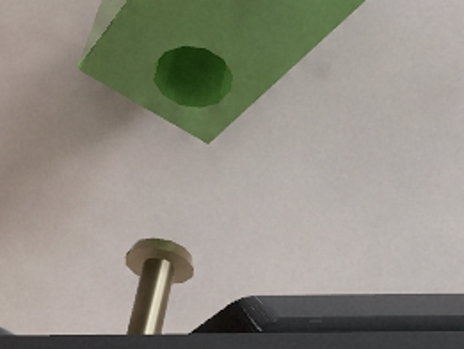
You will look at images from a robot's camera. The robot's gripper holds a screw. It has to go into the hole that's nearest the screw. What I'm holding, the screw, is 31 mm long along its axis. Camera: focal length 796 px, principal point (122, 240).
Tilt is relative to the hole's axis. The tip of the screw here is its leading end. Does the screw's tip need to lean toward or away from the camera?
It needs to lean away from the camera.

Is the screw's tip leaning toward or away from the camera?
It's leaning toward the camera.

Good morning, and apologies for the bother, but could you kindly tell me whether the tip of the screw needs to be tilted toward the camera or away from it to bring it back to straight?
Away

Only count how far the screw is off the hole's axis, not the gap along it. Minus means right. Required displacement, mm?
1.4 mm

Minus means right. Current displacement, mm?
-1.4 mm

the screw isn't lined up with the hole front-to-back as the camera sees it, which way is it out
back, away from the camera

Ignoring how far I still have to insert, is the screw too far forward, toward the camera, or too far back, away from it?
It's too far back.

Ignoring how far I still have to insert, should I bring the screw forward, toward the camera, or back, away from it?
I should bring it forward.
